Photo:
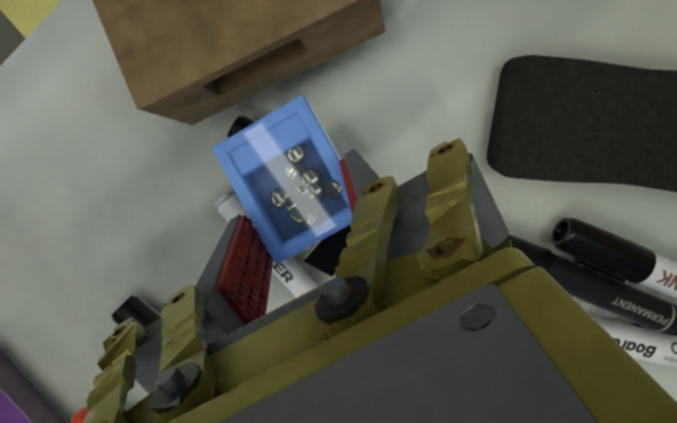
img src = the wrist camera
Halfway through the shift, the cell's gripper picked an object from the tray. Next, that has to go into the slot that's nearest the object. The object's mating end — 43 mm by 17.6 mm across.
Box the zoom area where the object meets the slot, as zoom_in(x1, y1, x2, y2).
zoom_in(40, 0, 360, 320)
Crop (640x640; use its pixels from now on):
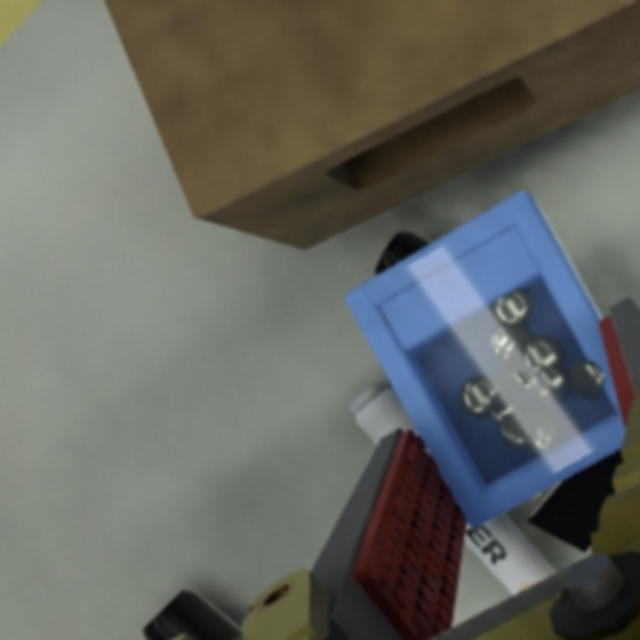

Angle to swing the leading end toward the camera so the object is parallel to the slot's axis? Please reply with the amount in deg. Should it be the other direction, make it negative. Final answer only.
0

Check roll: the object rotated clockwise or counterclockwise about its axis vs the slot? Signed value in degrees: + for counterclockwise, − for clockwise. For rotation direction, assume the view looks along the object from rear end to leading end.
-3

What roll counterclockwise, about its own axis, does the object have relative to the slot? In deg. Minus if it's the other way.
-3

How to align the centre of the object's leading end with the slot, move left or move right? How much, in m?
0.0070 m right

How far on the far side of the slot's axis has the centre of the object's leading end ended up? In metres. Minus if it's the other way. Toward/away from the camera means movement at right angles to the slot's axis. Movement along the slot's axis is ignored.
-0.0001

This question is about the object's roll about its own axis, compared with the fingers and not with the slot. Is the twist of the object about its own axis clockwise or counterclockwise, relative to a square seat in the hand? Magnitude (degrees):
1° clockwise

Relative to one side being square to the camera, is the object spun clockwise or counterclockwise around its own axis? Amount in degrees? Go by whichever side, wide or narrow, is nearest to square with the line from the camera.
9° counterclockwise

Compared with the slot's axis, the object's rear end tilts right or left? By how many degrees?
6° right

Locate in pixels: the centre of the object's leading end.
(442, 247)

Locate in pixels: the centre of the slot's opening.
(433, 137)

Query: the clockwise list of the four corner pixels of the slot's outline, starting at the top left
(320, 172), (518, 75), (539, 103), (359, 191)

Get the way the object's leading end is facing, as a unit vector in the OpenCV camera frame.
[-0.48, -0.88, 0.02]

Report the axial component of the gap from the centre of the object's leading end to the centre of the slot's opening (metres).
0.0221

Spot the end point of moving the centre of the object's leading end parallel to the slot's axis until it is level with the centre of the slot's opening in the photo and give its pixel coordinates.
(401, 149)

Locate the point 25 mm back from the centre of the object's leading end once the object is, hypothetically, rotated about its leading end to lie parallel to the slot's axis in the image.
(489, 358)
